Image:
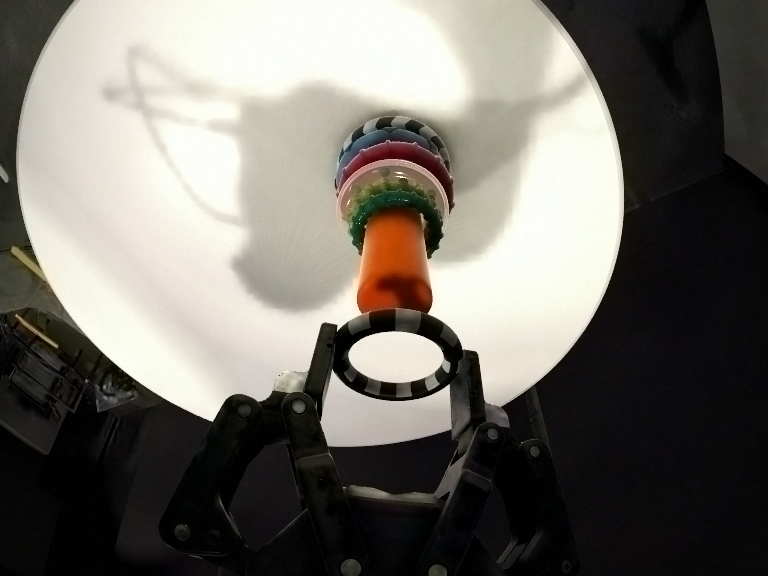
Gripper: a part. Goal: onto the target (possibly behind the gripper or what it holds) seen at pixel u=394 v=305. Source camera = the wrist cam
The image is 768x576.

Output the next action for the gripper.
It's lined up and straight, so guide it straight on.
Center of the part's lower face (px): (396, 352)
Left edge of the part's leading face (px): (333, 350)
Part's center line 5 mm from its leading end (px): (395, 360)
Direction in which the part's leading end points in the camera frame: [0.04, -0.64, 0.76]
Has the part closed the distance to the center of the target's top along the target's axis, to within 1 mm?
No
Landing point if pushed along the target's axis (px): (395, 302)
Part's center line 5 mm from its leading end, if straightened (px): (396, 360)
